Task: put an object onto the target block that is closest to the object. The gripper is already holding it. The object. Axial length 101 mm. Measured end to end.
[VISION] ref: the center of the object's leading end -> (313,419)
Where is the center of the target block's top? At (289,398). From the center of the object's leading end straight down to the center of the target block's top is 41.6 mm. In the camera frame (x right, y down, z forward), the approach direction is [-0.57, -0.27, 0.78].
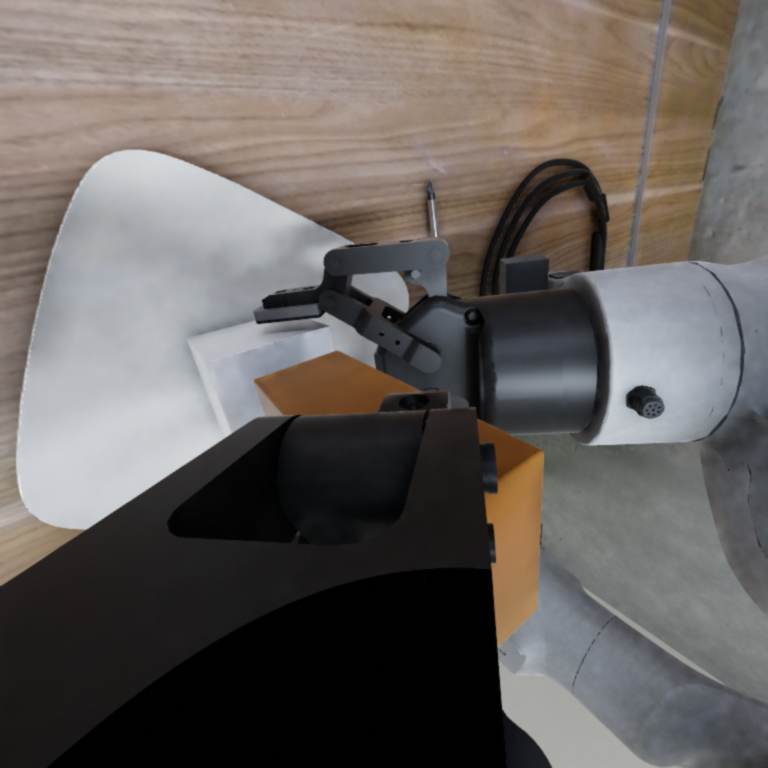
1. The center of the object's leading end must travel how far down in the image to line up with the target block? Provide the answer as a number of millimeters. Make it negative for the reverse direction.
4.7

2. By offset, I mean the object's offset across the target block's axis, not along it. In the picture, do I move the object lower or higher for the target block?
Move it lower in the picture.

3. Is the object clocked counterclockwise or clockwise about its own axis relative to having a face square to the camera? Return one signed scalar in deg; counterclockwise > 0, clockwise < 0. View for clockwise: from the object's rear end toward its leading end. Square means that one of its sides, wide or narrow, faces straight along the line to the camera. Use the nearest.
-26

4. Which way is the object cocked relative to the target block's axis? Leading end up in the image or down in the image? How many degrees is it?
0°

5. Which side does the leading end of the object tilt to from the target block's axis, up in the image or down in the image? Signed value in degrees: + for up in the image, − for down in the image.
0

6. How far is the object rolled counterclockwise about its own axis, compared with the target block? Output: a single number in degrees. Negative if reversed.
1

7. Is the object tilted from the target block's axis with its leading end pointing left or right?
Right

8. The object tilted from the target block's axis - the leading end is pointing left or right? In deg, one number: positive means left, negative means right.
-2

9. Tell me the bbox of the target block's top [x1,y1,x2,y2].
[205, 324, 351, 474]

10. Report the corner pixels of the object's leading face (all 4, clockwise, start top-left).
(252,379), (337,349), (360,450), (289,486)

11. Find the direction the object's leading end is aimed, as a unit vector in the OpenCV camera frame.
[-0.54, -0.29, 0.79]

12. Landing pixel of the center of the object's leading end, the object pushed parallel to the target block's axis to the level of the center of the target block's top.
(280,392)
